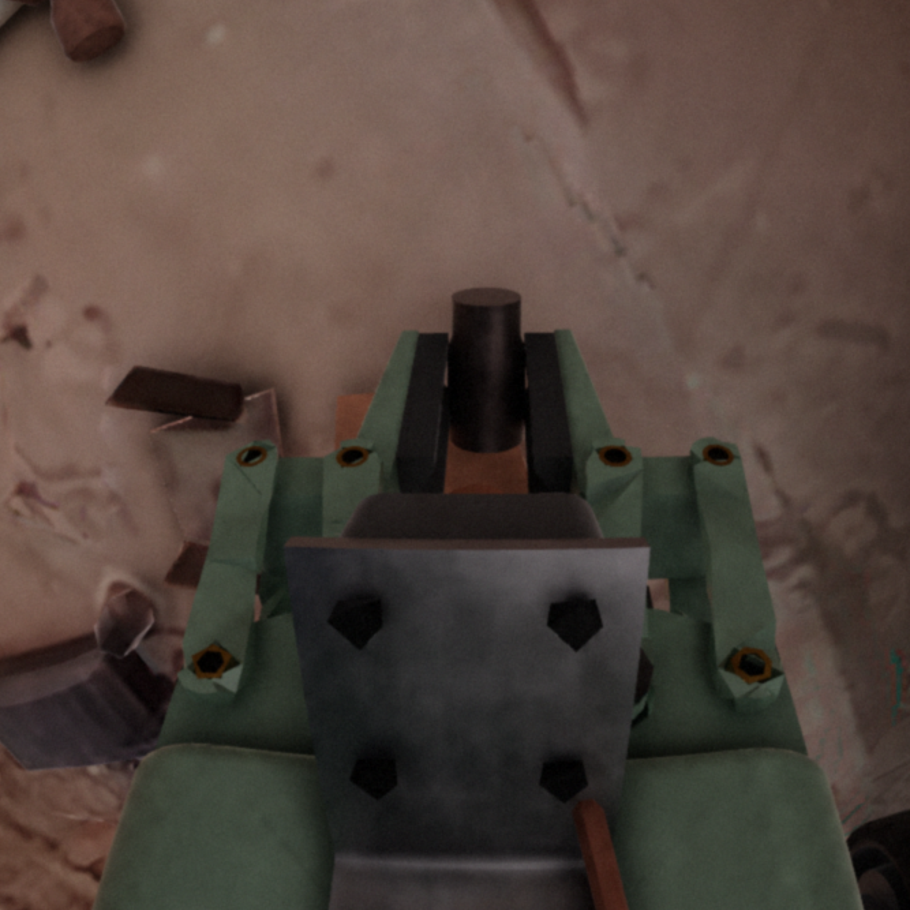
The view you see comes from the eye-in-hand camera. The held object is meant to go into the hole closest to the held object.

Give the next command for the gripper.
Swing the held object's tail end 10.7° to the near side, pivoting on its leading end. Shift the held object 2 mm left and 2 mm to the near side. Then push it straight in.
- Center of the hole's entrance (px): (477, 509)
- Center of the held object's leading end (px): (486, 435)
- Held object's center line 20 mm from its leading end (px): (486, 364)
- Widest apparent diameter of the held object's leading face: 75 px
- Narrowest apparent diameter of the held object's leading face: 35 px
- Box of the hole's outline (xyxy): [440, 484, 514, 536]
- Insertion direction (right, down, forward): [-0.01, 0.79, 0.61]
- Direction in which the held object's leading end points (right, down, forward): [0.01, 0.89, 0.45]
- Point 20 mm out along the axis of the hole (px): (478, 456)
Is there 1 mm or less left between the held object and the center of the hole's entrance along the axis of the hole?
No
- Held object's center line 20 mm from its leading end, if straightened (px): (487, 371)
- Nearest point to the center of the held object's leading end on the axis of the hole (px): (478, 439)
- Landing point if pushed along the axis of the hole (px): (484, 504)
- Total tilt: 10.7°
